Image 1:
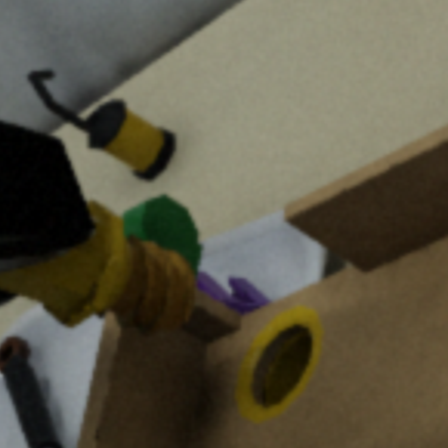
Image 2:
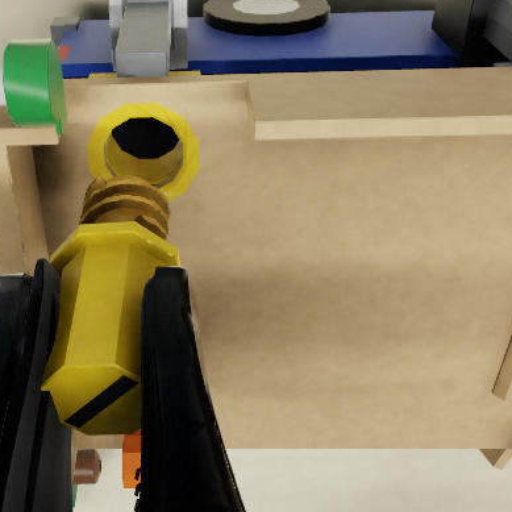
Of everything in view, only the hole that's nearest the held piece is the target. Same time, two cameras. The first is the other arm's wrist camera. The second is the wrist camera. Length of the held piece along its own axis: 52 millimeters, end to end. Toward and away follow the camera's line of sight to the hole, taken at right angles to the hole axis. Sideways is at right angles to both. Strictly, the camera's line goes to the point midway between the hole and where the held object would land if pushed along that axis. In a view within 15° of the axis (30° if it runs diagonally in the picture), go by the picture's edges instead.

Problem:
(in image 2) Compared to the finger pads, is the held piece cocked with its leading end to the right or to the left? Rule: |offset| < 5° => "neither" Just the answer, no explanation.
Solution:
neither
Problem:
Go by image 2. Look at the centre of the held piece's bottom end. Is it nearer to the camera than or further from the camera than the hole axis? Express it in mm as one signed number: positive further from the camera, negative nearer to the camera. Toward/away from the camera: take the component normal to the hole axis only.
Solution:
-2
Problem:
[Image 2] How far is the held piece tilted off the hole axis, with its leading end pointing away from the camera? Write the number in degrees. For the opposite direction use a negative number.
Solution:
-9
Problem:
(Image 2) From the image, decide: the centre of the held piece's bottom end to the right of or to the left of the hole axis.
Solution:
left
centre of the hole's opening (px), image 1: [278, 364]
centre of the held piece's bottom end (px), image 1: [176, 299]
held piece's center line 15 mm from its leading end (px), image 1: [115, 276]
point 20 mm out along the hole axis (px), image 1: [205, 321]
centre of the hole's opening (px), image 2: [143, 157]
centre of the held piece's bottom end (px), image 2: [127, 201]
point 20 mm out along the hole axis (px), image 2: [139, 197]
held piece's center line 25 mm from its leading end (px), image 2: [116, 284]
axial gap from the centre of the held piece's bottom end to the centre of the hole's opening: 27 mm
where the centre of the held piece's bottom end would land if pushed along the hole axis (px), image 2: [134, 147]
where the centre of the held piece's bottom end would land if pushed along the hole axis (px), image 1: [273, 356]
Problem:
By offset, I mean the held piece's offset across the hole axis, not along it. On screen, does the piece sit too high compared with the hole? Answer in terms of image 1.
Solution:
Yes
